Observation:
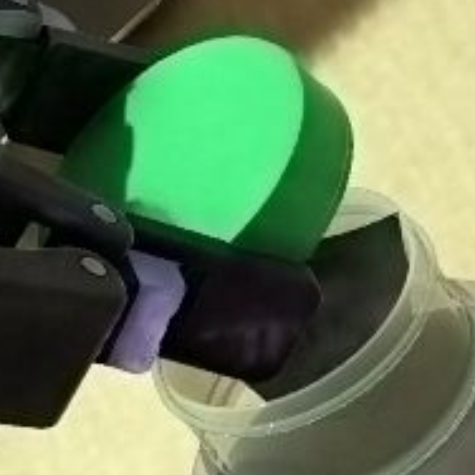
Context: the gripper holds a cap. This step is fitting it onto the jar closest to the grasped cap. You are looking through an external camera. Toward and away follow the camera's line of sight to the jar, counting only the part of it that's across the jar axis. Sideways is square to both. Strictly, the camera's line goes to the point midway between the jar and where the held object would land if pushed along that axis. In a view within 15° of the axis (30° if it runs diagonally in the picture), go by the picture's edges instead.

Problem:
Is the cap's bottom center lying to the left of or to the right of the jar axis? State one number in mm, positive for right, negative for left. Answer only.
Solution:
-1.6
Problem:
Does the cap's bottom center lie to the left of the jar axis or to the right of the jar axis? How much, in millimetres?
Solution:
left, 1.6 mm
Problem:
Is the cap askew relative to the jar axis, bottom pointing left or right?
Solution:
right
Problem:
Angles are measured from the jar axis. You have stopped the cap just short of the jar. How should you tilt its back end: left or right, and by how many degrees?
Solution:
Right, 9°
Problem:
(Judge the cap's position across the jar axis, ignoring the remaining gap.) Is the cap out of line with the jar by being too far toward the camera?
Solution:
No
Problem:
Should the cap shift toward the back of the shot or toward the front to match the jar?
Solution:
Toward the front
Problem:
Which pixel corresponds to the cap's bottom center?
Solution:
[213, 212]
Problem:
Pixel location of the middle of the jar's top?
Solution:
[280, 296]
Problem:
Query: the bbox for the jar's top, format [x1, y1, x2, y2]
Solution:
[148, 184, 416, 412]
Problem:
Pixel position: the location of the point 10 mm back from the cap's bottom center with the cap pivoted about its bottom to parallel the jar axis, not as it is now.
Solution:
[187, 173]
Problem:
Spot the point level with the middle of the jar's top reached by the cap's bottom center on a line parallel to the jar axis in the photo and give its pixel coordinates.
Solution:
[230, 237]
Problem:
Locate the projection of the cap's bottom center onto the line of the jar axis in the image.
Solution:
[263, 270]
